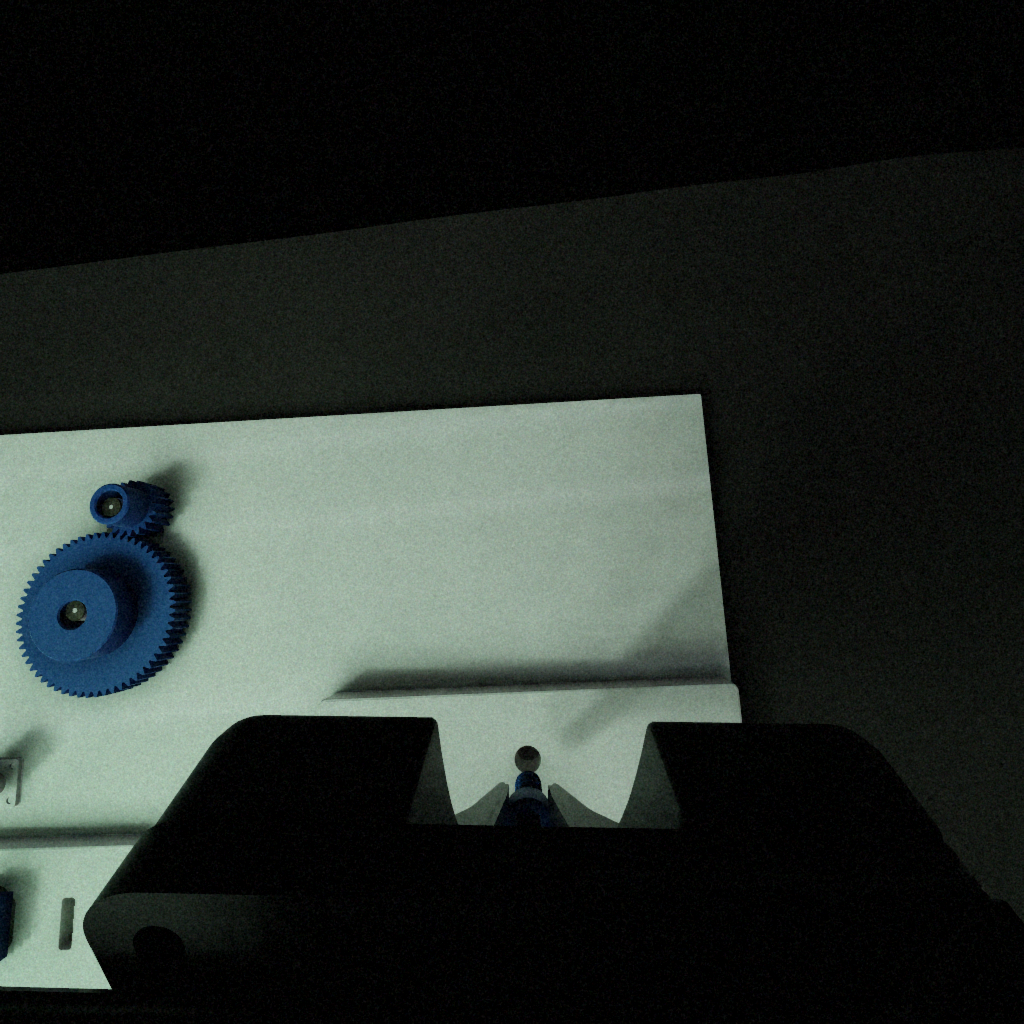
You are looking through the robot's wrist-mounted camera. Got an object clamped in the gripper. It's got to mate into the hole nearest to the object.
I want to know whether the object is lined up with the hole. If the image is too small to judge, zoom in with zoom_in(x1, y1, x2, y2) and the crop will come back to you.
zoom_in(460, 730, 570, 840)
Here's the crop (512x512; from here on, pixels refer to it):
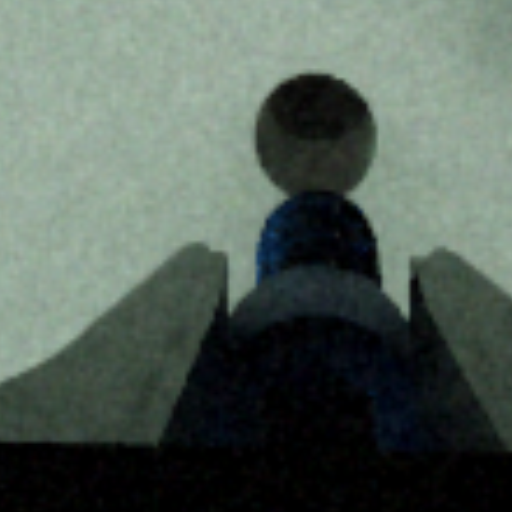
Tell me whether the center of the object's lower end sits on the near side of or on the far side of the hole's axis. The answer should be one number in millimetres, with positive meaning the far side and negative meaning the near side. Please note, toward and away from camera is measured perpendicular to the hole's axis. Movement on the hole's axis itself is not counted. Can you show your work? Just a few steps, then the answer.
Leading end at (317, 250), hole at (315, 136)
Gap along the axis ≈ 17.6 mm
Pushed straight in, it lands at (320, 166)
Its miss has a component of 29.7 px to the far side
Scale that way ≈ 14.15 px/mm
Offset = 29.7 / 14.15 = 2.1 mm
Answer: +2.1
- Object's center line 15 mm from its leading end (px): (315, 338)
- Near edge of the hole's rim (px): (318, 73)
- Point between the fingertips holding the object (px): (308, 310)
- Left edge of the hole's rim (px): (255, 133)
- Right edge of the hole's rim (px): (376, 140)
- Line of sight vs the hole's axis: 16°
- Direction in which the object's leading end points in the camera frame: [0.04, 0.15, 0.99]
